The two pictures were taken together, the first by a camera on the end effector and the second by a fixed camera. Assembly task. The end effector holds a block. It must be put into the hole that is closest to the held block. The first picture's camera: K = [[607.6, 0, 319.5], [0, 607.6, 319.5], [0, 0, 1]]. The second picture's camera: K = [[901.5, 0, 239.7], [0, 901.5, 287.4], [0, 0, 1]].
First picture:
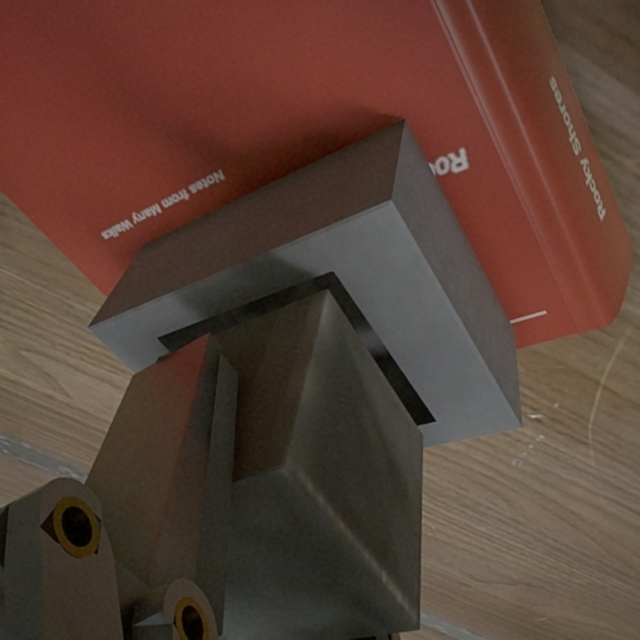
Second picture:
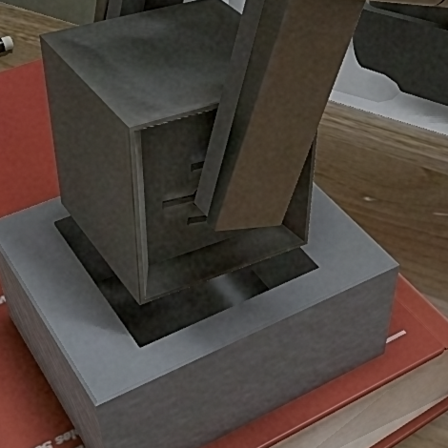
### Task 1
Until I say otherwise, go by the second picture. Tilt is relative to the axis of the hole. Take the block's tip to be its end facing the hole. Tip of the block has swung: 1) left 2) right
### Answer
1

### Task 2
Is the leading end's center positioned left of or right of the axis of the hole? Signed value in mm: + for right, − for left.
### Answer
0.1

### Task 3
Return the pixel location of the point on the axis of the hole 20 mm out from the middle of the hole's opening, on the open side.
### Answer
[179, 193]

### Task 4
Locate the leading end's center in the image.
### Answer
[181, 222]

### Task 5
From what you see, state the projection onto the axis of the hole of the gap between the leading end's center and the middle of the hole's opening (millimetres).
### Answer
7.5 mm

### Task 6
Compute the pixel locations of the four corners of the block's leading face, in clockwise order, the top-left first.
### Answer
[60, 202], [214, 155], [308, 244], [140, 305]

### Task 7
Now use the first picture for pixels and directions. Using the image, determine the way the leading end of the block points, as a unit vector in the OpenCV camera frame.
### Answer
[0.15, -0.59, 0.79]

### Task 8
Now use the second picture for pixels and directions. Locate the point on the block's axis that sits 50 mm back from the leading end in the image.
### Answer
[177, 67]

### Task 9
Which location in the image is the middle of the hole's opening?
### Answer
[182, 244]

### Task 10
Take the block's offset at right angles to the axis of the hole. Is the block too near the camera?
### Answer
No

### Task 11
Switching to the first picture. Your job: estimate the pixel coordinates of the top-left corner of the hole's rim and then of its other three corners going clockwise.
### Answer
[156, 337], [333, 270], [436, 421], [272, 458]

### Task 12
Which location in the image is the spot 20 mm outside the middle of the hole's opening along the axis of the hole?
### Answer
[282, 436]

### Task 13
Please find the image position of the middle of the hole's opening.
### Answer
[297, 380]

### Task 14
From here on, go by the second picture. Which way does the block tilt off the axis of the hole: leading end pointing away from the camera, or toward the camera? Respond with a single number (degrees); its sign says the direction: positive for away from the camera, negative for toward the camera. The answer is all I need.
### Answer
-5.4

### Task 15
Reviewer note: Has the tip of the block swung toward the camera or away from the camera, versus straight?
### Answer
The tip has swung 5.4° toward the camera.

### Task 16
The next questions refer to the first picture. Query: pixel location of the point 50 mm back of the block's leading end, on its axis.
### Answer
[248, 561]

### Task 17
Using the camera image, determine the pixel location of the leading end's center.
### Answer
[292, 396]

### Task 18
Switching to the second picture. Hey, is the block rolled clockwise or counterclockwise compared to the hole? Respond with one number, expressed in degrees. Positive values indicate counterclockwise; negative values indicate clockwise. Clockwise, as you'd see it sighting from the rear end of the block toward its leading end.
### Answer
-0.3

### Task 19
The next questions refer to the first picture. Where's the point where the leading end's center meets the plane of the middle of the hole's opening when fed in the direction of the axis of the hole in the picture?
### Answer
[297, 376]

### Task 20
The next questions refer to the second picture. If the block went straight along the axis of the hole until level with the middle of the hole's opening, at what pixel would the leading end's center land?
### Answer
[182, 241]

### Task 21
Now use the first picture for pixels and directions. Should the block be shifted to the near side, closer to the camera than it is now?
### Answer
No

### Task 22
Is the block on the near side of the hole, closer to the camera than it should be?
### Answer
Yes
